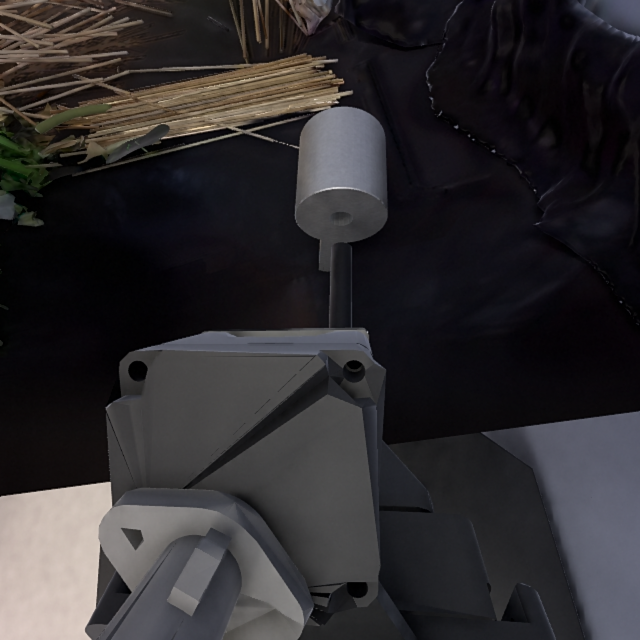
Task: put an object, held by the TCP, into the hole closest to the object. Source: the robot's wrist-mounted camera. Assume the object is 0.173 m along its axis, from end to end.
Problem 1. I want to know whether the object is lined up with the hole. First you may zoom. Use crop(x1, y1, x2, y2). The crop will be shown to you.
crop(250, 210, 390, 350)
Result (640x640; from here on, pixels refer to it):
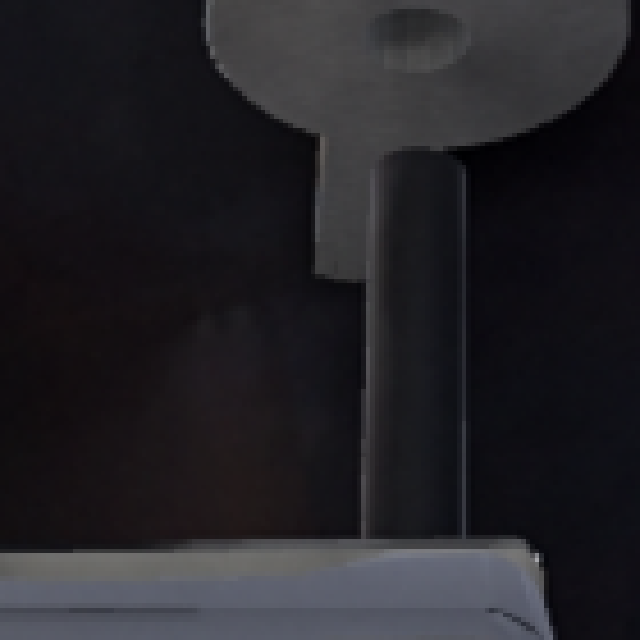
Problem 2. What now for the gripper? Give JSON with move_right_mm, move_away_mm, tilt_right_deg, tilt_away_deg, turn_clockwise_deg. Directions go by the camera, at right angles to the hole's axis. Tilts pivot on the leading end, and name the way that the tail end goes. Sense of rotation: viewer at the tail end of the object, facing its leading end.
{"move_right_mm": -0.7, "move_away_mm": 0.0, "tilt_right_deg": 0, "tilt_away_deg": 4, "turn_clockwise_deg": 0}
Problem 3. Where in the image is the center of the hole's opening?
[415, 40]
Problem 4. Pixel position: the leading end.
[418, 174]
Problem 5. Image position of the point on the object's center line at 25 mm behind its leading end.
[415, 344]
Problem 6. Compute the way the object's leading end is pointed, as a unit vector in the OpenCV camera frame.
[0.04, -0.92, 0.38]
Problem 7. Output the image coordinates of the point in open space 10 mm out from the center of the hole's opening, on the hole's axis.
[414, 105]
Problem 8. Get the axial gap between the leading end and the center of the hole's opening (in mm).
20.4
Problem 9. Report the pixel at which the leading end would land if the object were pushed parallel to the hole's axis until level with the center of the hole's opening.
[420, 40]
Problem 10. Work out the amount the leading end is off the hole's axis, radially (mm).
0.7
